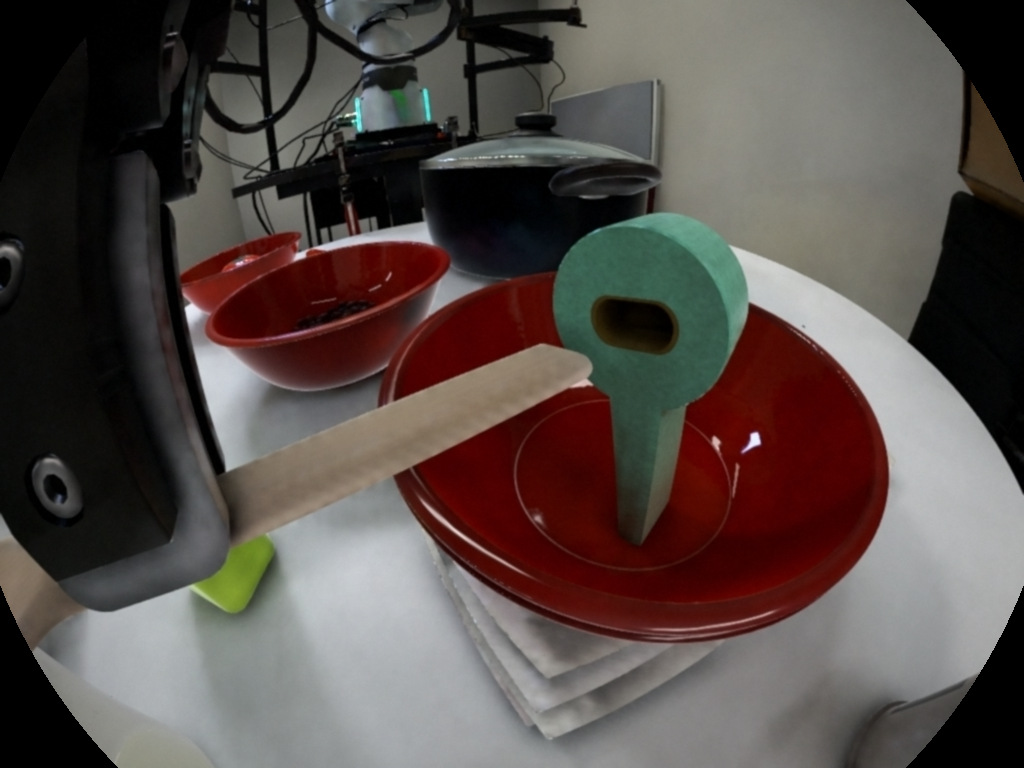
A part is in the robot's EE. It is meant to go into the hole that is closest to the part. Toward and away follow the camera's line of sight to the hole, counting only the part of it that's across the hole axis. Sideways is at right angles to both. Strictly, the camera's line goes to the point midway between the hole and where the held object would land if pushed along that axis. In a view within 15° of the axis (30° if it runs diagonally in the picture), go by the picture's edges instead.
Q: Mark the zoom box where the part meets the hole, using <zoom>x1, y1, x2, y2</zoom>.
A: <zoom>240, 230, 700, 690</zoom>
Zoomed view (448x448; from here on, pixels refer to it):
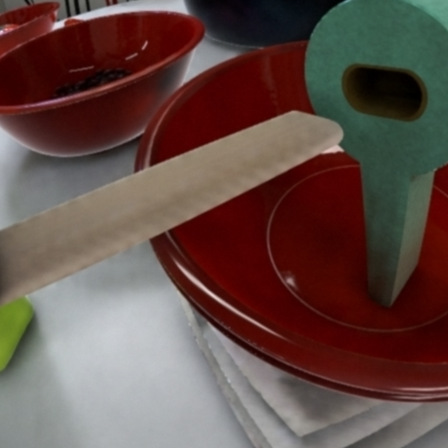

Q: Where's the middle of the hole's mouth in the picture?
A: [382, 92]

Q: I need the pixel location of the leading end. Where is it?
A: [317, 126]

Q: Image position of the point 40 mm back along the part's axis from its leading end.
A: [101, 218]

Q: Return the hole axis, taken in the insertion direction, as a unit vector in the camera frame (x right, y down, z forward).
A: [0.65, -0.46, 0.60]

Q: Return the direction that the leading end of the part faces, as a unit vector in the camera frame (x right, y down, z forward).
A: [0.74, -0.32, 0.59]

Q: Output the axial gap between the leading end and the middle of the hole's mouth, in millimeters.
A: 21.8 mm

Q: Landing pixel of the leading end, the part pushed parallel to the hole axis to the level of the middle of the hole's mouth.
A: [370, 85]

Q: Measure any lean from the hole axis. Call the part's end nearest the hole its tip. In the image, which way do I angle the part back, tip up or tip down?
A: Tip up

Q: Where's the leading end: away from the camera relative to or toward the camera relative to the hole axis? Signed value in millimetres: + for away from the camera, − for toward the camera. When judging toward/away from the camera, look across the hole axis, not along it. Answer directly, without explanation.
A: 1.3

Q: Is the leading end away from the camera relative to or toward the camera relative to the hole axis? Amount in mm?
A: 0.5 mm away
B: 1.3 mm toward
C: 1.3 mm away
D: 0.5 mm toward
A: C

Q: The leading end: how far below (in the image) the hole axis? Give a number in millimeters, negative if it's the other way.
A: -2.8

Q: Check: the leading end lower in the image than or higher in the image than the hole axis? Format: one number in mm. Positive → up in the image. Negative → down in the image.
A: 2.8
